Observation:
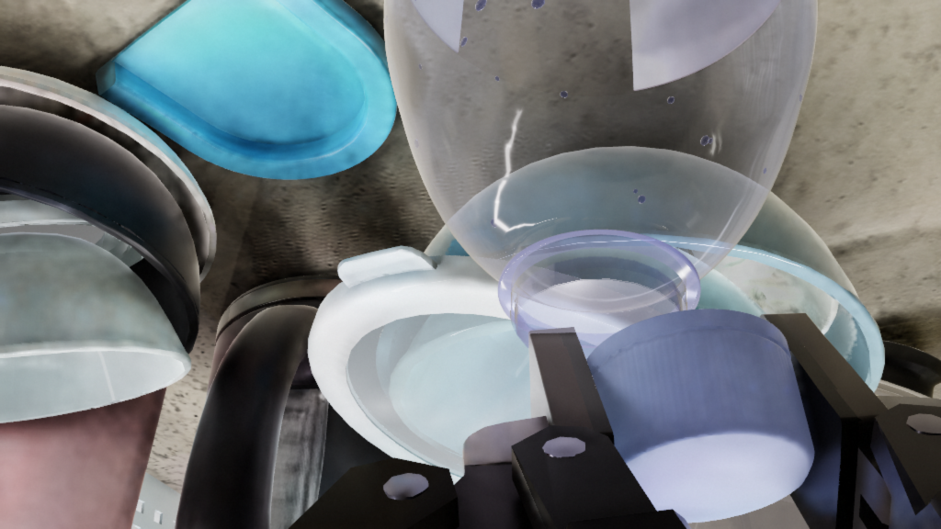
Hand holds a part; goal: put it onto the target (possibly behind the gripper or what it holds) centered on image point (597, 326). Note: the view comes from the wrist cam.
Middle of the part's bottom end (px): (683, 366)

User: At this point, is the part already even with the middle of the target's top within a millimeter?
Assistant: No
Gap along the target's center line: 5.7 mm
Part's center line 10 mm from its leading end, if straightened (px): (687, 427)
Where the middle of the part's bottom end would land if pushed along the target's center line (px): (681, 332)

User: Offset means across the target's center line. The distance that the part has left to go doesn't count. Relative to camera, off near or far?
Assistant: Far

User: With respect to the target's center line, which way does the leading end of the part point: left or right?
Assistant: Left

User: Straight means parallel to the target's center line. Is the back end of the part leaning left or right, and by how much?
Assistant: Right, 7°

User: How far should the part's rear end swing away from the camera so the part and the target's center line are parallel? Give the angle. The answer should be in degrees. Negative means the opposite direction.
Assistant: 0
